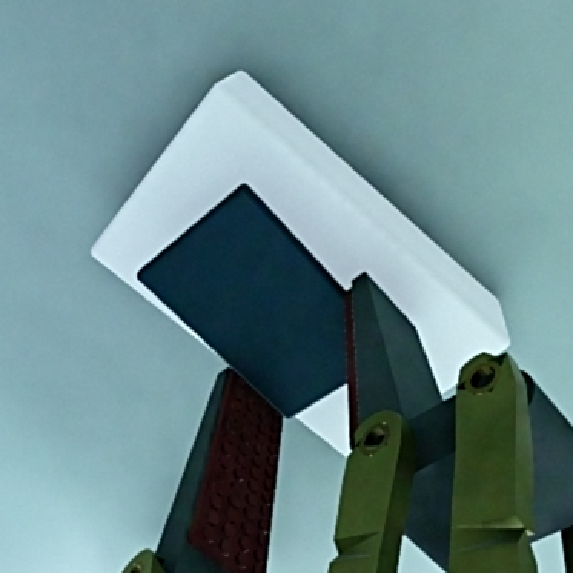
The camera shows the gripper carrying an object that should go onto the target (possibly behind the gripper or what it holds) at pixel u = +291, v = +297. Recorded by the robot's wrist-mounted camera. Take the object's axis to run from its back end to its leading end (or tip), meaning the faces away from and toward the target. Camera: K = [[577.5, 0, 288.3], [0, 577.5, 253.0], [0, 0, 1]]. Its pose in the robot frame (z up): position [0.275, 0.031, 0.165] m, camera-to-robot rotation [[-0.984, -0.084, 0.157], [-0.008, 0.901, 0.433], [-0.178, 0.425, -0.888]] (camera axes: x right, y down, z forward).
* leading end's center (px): x=269, y=306
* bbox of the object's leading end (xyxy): [138, 178, 397, 411]
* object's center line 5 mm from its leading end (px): x=267, y=316
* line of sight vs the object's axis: 32°
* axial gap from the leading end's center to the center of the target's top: 6.6 mm
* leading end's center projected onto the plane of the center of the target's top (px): x=274, y=294
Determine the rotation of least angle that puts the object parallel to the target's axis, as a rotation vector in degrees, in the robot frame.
[1, 6, 0]
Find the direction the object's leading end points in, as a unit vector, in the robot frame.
[0.10, -0.01, -1.00]
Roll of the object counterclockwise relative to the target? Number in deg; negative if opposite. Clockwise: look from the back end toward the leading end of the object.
-9
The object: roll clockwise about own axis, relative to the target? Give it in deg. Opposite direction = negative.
9
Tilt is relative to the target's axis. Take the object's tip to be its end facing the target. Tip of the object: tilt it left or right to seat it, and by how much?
Right by 6°
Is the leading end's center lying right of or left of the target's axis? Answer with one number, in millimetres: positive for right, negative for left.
-5.0
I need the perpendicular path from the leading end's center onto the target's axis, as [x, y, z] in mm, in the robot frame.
[-5.1, 0.4, 0.0]
